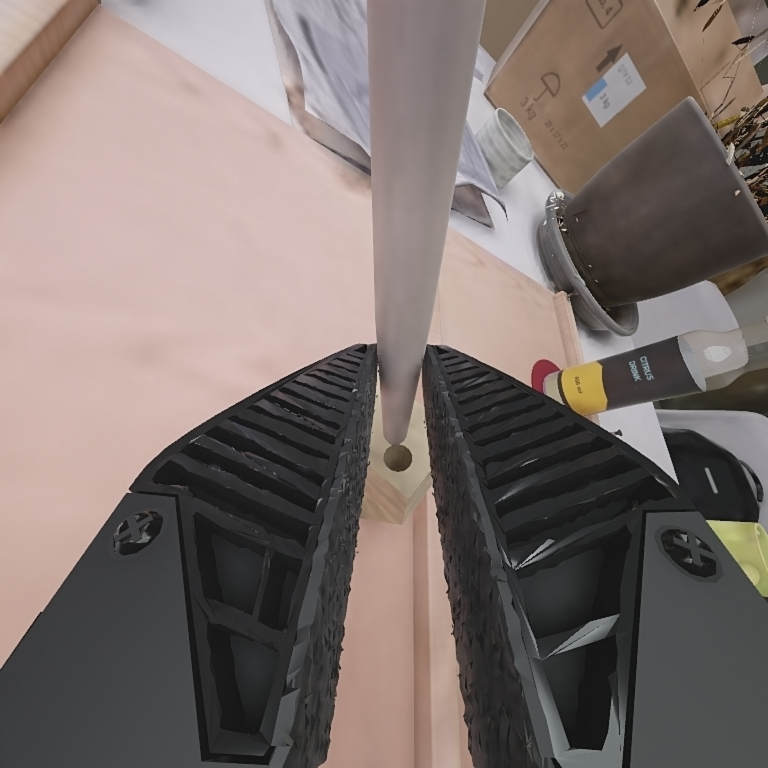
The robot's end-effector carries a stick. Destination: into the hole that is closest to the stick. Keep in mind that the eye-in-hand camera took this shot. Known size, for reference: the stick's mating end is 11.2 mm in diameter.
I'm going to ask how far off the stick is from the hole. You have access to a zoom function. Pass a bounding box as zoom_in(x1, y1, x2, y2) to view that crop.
zoom_in(330, 380, 460, 510)
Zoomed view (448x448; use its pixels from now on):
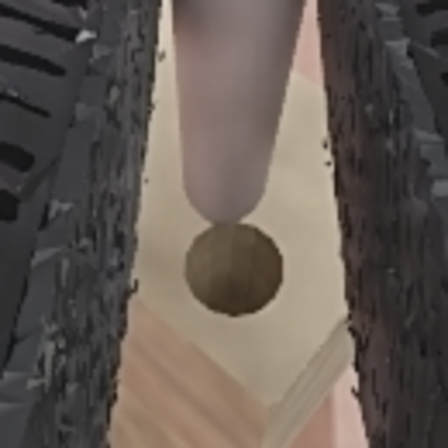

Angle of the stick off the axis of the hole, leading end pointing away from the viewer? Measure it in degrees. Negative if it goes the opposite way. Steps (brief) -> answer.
Leading end at (223, 200)
20 mm back along its center line: (230, 103)
If it were straight, that would be at (231, 102)
The difference has a component of 1.2 px toward the viewer
At about 8.95 px/mm, that's 1.2 / 8.95 = 0.1 mm
Its tail end leans asin(0.1 / 20) = 0° that way
Answer: 0

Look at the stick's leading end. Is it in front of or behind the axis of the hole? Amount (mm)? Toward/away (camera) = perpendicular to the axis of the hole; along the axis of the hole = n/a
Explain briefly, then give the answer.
Leading end at (223, 200), hole at (234, 267)
Gap along the axis ≈ 13.7 mm
Pushed straight in, it lands at (218, 252)
Its miss has a component of 13.3 px away from the viewer
Scale that way ≈ 7.81 px/mm
Offset = 13.3 / 7.81 = 1.7 mm
Answer: behind, 1.7 mm
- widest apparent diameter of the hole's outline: 101 px
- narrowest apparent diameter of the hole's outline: 93 px
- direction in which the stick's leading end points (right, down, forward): [0.00, 0.60, 0.80]
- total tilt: 0°
